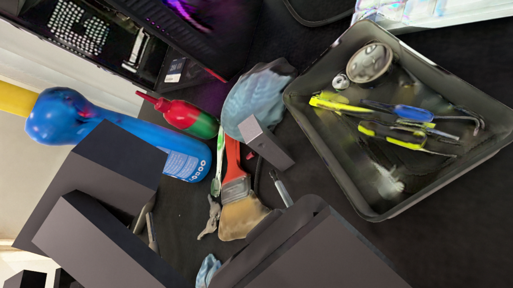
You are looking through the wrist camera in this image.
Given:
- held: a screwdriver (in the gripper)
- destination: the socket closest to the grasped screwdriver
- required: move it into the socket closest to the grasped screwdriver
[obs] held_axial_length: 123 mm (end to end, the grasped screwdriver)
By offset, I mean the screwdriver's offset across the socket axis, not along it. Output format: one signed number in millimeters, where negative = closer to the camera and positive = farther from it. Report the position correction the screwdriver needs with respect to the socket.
-9.2
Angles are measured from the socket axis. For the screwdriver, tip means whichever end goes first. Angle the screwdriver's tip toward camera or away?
toward
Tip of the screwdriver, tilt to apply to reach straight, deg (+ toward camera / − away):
11°
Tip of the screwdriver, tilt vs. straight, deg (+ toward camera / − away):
-11°
